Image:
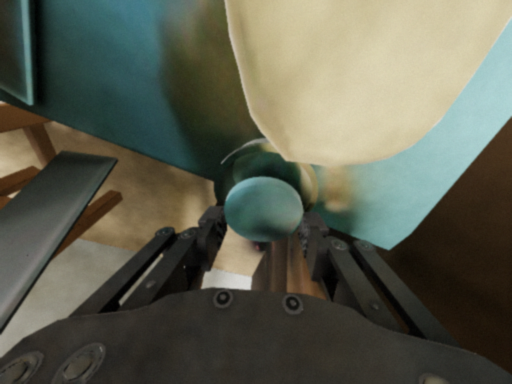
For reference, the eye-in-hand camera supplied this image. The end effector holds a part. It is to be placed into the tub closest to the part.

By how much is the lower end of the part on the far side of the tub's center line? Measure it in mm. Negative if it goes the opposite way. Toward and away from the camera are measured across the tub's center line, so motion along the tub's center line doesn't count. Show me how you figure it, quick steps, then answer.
Leading end at (263, 205), tub at (264, 195)
Gap along the axis ≈ 17.3 mm
Pushed straight in, it lands at (264, 189)
Its miss has a component of 5.8 px closer to the camera
Scale that way ≈ 1.17 px/mm
Offset = 5.8 / 1.17 = 5.0 mm
Final answer: -5.0

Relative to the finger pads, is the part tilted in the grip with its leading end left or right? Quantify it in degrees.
0°

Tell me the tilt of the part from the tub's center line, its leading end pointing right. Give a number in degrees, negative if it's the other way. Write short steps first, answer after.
Leading end at (263, 205)
10 mm back along its center line: (262, 218)
If it were straight, that would be at (262, 218)
The difference has a component of 0.3 px right
At about 1.83 px/mm, that's 0.3 / 1.83 = 0.2 mm
Its tail end leans asin(0.2 / 10) = 1° that way, so its leading end points left
Final answer: -1
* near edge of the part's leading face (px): (265, 175)
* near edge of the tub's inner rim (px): (267, 151)
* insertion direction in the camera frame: [0.09, -0.59, 0.80]
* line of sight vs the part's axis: 43°
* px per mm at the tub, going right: 1.4
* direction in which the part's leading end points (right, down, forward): [0.07, -0.62, 0.78]
